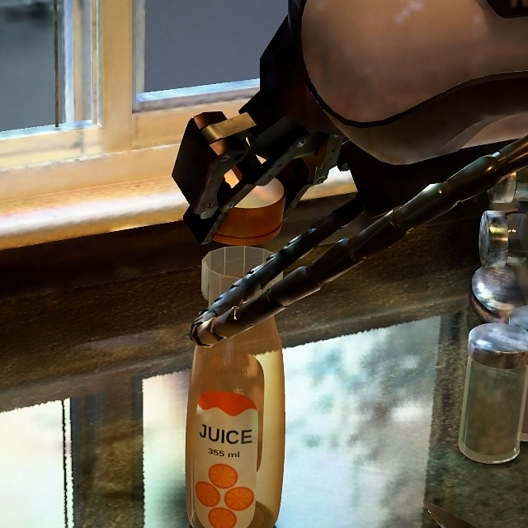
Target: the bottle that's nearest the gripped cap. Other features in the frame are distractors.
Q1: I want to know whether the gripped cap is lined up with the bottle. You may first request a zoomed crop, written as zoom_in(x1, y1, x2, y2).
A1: zoom_in(150, 160, 340, 350)
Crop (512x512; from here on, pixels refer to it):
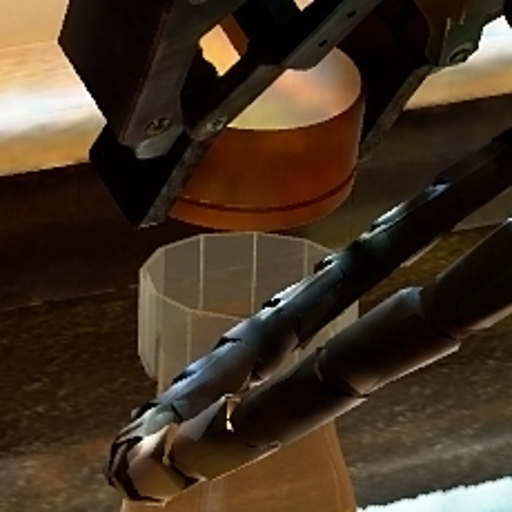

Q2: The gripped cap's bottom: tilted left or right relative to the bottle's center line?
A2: Left

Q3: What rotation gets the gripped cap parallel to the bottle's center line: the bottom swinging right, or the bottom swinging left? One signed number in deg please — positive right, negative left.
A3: 6

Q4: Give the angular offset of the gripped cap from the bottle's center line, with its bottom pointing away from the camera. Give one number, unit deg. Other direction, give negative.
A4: 7

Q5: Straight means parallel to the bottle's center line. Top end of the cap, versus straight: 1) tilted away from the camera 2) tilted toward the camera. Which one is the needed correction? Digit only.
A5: 1

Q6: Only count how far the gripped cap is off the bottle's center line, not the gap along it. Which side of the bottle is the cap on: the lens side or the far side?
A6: the lens side

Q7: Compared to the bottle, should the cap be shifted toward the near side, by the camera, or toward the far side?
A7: Toward the far side, 7.0 mm.
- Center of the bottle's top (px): [249, 274]
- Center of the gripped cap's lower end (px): [231, 169]
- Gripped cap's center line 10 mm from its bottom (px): [237, 128]
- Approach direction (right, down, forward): [-0.04, 0.91, 0.41]
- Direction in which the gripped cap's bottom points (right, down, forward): [-0.14, 0.85, 0.51]
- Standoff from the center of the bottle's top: 27.9 mm
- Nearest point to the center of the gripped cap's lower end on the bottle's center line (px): [253, 157]
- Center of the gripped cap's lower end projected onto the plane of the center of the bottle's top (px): [227, 287]
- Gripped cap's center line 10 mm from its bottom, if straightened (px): [232, 126]
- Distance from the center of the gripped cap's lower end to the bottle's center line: 8.4 mm
